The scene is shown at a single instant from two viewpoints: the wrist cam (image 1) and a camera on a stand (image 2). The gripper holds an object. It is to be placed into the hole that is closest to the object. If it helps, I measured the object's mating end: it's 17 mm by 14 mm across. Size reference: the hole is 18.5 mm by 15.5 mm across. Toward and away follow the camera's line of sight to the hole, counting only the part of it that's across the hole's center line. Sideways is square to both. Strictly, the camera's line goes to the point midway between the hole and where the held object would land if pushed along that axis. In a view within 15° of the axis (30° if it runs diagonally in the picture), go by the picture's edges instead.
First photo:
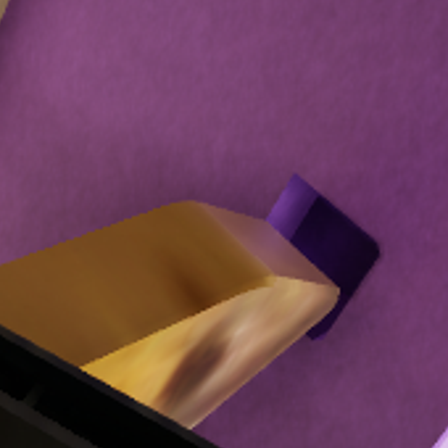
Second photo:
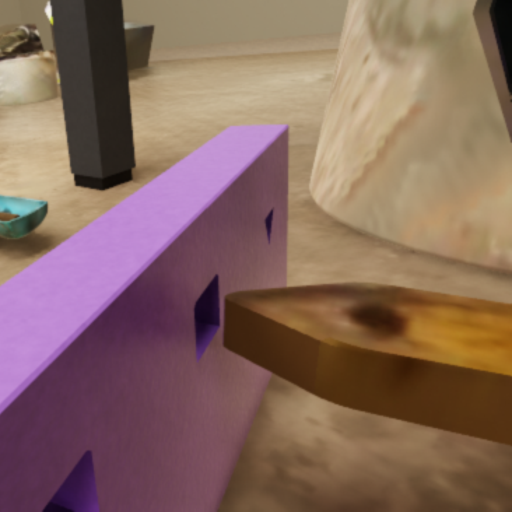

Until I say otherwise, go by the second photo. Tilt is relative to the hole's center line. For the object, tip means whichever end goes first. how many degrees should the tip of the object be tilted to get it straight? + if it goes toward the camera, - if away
-5.3°

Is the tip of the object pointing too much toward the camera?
Yes

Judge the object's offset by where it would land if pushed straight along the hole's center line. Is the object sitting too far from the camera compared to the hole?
No

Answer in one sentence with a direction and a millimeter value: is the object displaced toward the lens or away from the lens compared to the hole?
It is displaced 2.6 mm toward the lens.
